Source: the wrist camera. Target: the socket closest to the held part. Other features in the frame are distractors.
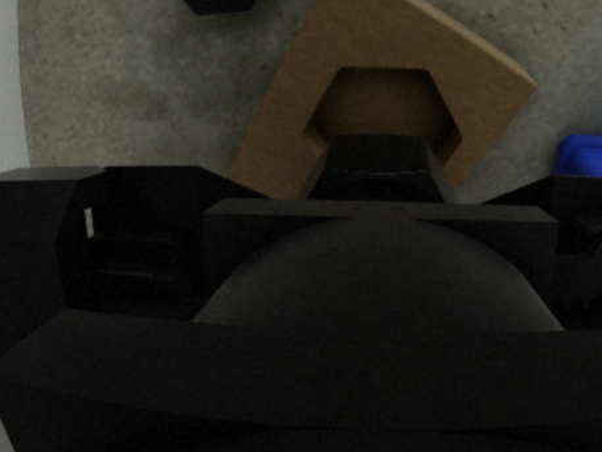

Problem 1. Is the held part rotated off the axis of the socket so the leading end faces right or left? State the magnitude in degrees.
Left, 1.4 degrees
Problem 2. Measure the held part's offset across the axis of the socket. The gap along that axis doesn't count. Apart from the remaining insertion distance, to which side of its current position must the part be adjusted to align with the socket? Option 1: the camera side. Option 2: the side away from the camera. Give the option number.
1
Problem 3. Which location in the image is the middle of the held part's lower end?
(377,198)
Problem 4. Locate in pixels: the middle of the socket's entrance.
(381,135)
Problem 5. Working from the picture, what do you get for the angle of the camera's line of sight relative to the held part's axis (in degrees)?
32.5 degrees
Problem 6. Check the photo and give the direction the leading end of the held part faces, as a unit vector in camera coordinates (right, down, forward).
[-0.02, -0.58, 0.82]
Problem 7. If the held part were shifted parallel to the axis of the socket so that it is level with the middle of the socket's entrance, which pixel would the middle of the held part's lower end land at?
(379,170)
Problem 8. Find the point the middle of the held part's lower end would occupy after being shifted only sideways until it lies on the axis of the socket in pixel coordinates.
(379,161)
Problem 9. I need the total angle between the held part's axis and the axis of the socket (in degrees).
1.8 degrees
